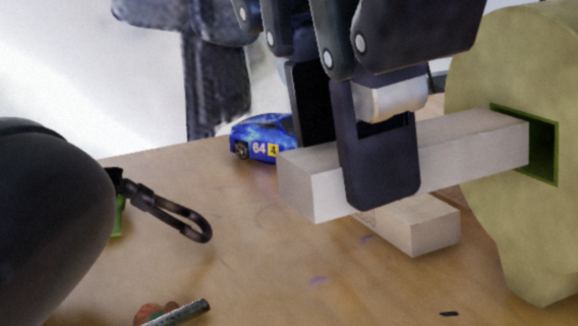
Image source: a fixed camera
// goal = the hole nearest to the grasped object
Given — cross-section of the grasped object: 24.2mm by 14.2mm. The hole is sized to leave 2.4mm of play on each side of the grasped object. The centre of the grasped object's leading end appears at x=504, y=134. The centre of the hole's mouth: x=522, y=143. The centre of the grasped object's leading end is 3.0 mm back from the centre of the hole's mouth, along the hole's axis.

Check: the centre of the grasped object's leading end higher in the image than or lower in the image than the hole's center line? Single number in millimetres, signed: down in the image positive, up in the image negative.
-4.2

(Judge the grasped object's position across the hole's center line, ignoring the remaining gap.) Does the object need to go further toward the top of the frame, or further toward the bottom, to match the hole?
Further toward the bottom

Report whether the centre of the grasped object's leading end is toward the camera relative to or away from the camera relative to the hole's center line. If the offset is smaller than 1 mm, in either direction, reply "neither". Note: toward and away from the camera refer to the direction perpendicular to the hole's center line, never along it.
Away

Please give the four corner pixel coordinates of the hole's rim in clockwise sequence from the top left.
x=493, y=106, x=554, y=124, x=553, y=182, x=493, y=159

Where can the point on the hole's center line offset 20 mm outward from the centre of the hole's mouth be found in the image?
x=473, y=156

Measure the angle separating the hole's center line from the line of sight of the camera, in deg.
51

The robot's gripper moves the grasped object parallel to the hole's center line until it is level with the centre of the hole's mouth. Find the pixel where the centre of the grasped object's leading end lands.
x=510, y=132
